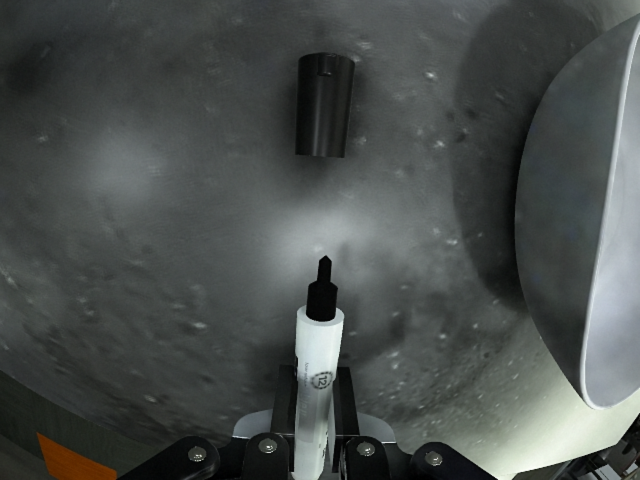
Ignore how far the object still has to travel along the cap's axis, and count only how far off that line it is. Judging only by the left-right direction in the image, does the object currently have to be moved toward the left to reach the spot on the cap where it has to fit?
Yes
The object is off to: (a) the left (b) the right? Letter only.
b
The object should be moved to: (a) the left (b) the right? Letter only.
a
